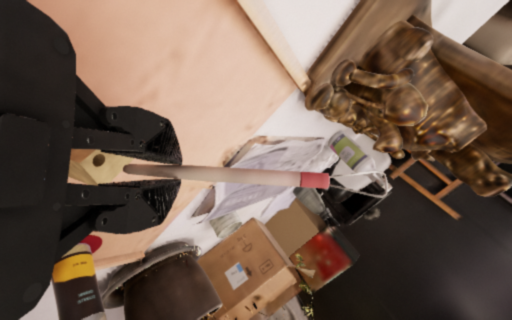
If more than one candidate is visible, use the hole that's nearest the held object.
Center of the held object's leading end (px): [125, 168]
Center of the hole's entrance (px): [98, 160]
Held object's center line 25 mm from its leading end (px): [153, 170]
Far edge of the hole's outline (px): [104, 162]
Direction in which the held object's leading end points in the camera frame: [-1.00, -0.05, 0.07]
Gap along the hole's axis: 31.7 mm
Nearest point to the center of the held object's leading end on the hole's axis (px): [127, 170]
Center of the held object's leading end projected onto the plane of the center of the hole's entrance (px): [96, 158]
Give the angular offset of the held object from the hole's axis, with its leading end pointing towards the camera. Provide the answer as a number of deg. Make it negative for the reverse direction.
+7
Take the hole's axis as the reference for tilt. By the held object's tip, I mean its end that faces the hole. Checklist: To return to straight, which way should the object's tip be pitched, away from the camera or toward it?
The tip should be pitched 7° away from the camera.
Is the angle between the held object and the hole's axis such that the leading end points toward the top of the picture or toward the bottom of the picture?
Down
